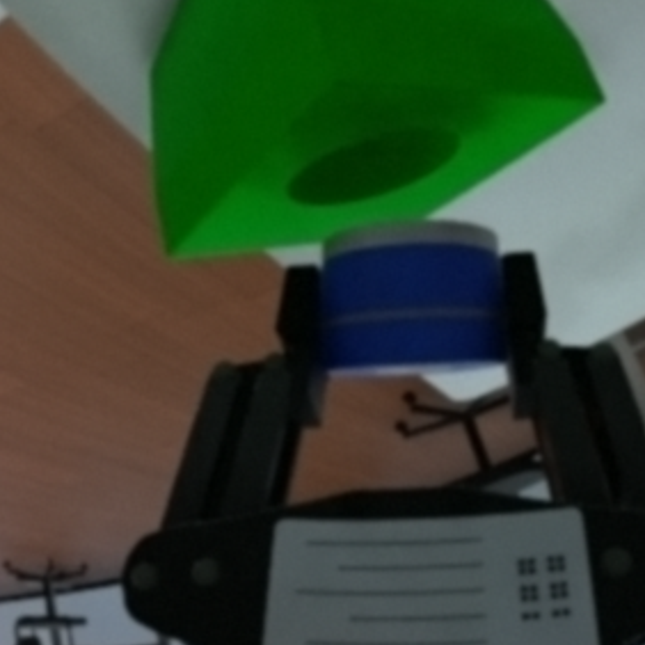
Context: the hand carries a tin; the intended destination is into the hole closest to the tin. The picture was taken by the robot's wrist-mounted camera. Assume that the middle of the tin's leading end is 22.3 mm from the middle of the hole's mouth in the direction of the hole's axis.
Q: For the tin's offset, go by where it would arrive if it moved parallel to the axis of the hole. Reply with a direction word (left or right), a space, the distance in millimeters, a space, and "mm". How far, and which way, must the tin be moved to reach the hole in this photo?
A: left 2.6 mm
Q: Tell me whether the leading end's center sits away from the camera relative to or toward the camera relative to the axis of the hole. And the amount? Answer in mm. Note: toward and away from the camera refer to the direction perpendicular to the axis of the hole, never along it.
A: 12.6 mm toward
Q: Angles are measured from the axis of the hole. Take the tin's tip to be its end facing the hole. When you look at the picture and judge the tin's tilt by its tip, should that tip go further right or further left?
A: The tip should go further left.
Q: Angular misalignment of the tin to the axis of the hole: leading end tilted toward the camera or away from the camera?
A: away
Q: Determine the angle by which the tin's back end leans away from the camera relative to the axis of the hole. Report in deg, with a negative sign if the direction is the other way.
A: -3
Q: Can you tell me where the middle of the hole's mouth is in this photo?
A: x=374, y=170
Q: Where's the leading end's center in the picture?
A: x=409, y=243
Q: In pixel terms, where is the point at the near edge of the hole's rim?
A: x=363, y=139
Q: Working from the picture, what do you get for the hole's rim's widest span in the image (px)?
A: 181
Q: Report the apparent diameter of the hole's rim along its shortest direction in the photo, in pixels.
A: 58
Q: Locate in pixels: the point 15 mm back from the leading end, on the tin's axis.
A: x=413, y=313
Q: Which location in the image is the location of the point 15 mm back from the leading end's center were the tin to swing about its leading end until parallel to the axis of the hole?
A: x=431, y=310
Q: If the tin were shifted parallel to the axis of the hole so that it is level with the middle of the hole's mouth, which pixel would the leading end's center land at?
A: x=379, y=150
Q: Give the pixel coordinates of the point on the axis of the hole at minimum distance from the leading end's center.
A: x=402, y=257
